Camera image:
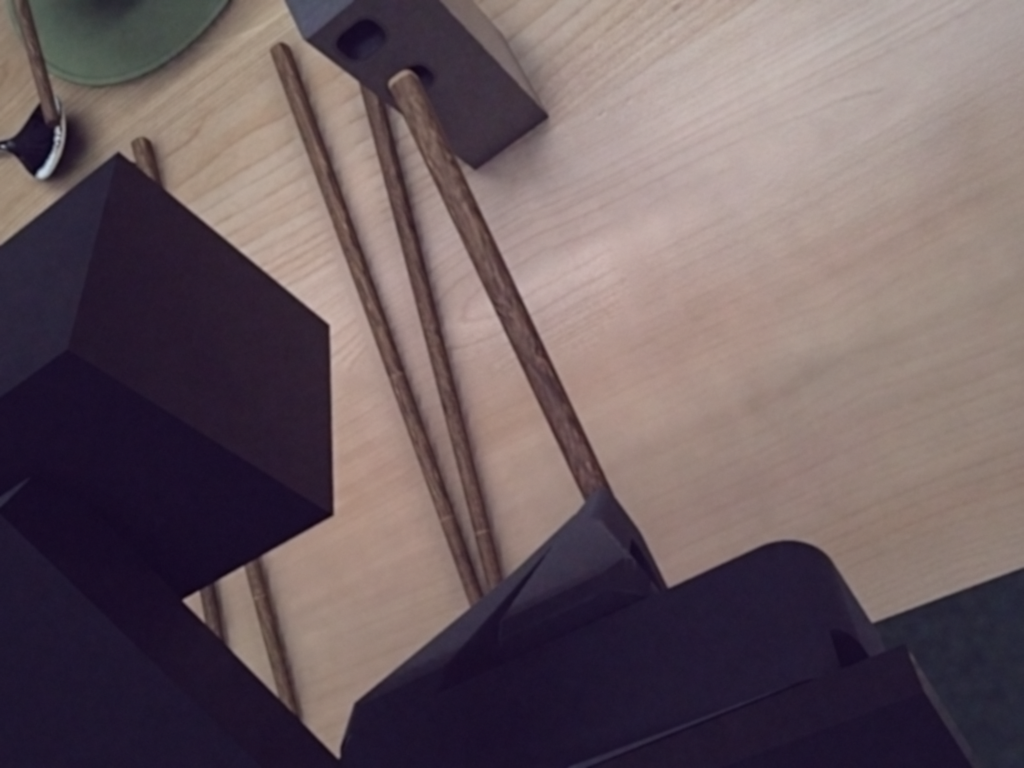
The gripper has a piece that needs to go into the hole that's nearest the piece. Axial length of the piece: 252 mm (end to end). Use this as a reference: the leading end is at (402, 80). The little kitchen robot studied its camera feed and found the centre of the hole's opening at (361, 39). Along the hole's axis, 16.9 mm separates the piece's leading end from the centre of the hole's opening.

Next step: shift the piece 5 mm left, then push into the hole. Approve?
Yes. It's already straight, so go ahead.

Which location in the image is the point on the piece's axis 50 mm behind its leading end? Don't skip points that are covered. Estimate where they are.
(476, 238)

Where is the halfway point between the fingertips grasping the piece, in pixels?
(606, 524)

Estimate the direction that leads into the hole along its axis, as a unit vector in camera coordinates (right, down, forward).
[-0.42, -0.85, 0.31]

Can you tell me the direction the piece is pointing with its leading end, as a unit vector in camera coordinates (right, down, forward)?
[-0.39, -0.86, 0.32]

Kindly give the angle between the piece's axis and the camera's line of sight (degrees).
52°

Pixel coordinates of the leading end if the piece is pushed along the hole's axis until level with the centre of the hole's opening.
(377, 31)

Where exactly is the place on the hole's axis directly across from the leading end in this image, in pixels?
(385, 88)
